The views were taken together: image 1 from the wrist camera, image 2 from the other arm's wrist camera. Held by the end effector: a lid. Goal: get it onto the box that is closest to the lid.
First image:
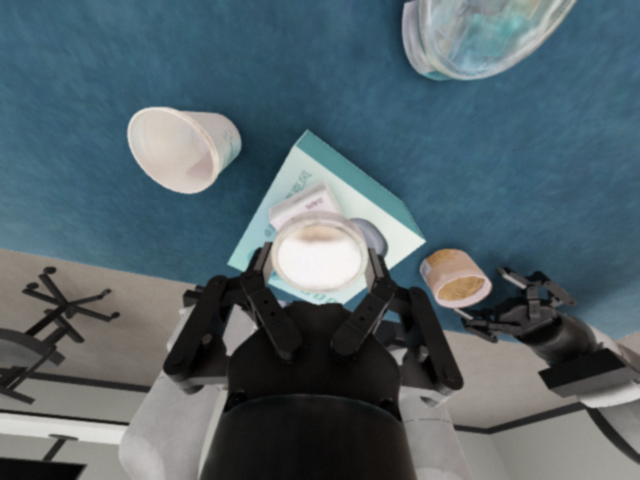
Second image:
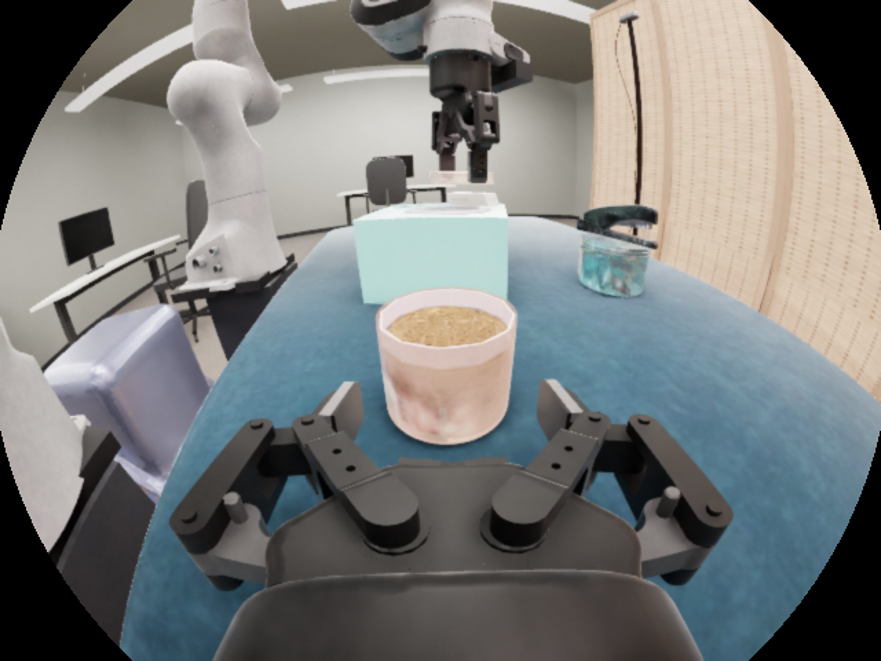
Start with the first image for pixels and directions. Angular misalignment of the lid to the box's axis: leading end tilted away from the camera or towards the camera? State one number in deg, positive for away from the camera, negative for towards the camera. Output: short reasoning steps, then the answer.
Leading end at [319, 251]
10 mm back along its center line: [319, 258]
If it were straight, that would be at [319, 258]
The difference has a component of 0.2 px towards the camera
At about 0.86 px/mm, that's 0.2 / 0.86 = 0.2 mm
Its tail end leans asin(0.2 / 10) = 1° that way, so its leading end points away from the camera
Final answer: +1

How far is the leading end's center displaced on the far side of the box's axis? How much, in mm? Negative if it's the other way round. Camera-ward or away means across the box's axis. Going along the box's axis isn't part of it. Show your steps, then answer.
The first image: leading end at [319, 251], box at [319, 254]
The second image: leading end at [460, 183], box at [439, 207]
Let g be the gap along the axis, d the offset away from the first image's camera, and s the offset to the right in the first image
s ≈ 0.2 mm
In the first image it looks -2.5 mm out along the axis: 0.65 g + 0.76 d = -2.5
In the second image it looks 31.3 mm out along the axis: 1.0 g - 0.04 d - 0.09 s = 31.3
Solving: g = 30.2 mm, d = -29.1 mm
Final answer: -29.1

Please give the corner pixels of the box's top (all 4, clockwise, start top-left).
[293, 144], [426, 242], [333, 313], [226, 264]

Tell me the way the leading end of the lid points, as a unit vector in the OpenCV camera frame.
[0.03, -0.57, 0.82]

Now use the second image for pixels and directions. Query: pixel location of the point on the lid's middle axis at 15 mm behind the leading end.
[460, 171]

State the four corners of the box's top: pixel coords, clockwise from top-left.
[352, 219], [397, 204], [504, 203], [508, 216]

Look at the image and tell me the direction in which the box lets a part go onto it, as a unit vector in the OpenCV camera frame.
[0.03, 0.88, 0.47]

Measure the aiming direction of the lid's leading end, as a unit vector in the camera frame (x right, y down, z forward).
[0.01, 0.88, 0.47]

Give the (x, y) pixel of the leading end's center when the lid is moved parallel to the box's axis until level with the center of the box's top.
[461, 206]

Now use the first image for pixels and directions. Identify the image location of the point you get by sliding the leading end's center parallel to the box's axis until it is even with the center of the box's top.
[320, 232]

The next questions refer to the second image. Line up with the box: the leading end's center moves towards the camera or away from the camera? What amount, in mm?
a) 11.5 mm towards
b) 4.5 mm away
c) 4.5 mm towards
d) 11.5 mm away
a

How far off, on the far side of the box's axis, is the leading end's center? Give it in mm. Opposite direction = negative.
+11.5
